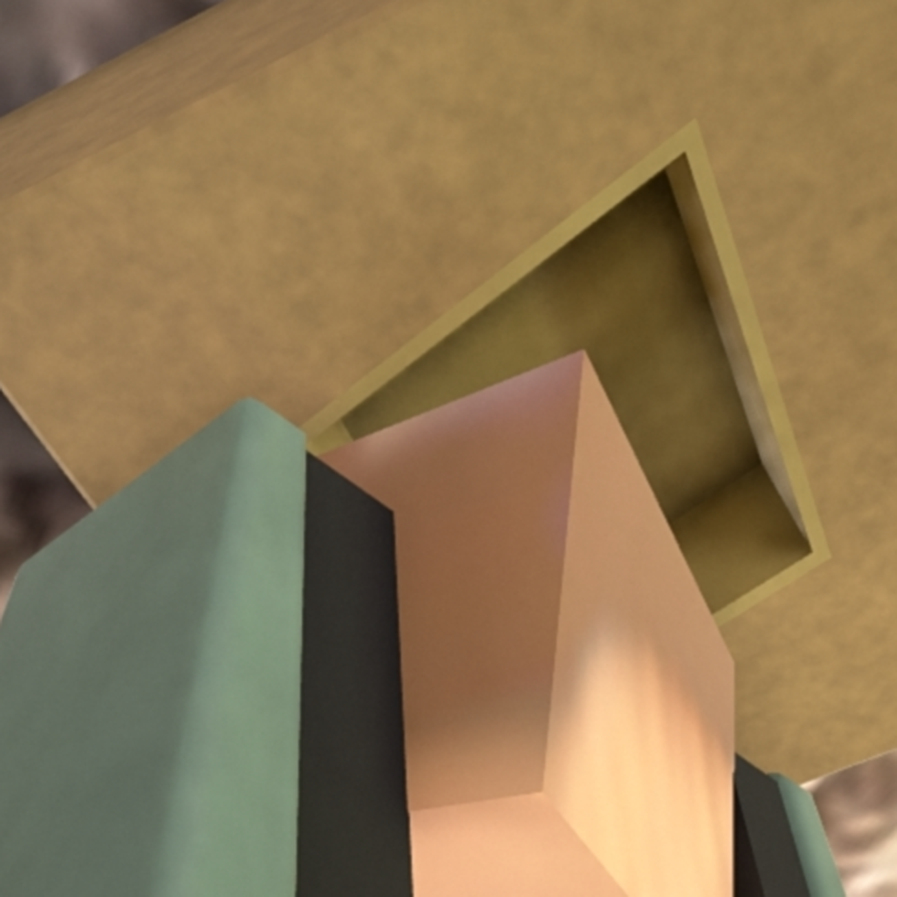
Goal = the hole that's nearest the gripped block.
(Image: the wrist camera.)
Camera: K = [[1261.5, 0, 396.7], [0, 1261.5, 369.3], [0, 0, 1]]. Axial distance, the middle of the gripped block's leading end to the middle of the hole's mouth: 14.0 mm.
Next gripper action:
Tilt the gripped block's back end 17.9 degrees right and 18.7 degrees to the near side, pivoting on its leading end. Move the gripped block 0.96 cm right and 0.44 cm to the far side. Then guide it straight in.
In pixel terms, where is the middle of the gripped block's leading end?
(478, 581)
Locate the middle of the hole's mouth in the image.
(578, 489)
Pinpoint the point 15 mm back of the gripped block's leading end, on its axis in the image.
(451, 774)
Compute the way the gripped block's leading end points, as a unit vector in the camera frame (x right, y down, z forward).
[0.16, -0.77, 0.61]
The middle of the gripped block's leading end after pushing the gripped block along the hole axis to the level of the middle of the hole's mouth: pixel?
(459, 476)
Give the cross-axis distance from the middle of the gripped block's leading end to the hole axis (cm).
1.06
